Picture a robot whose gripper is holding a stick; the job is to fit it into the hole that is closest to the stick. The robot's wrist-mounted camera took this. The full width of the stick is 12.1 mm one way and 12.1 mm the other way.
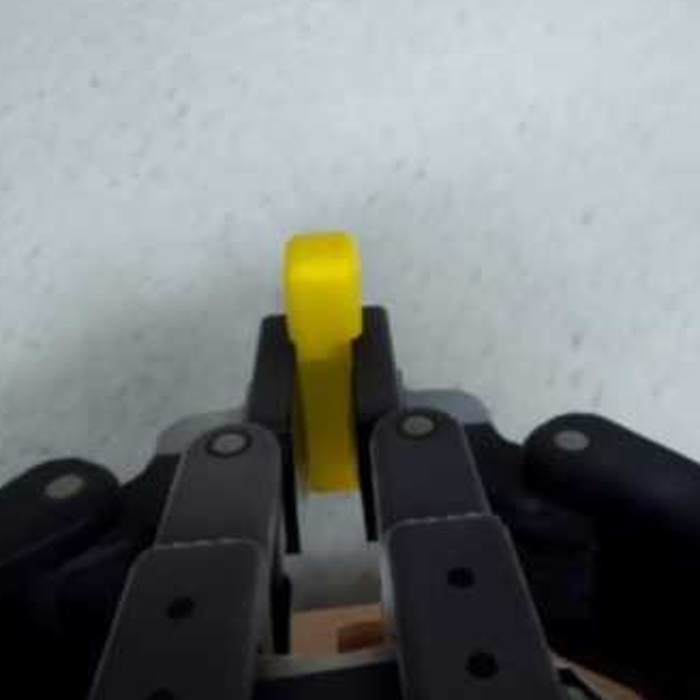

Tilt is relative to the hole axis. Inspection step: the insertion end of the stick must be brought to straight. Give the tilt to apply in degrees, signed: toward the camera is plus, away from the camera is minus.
36°

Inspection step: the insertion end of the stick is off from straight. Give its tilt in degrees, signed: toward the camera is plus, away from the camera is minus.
-36°

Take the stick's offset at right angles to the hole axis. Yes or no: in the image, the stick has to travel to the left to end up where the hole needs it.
No

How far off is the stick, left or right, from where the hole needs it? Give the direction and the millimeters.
5.1 mm left

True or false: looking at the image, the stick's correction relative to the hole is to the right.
True
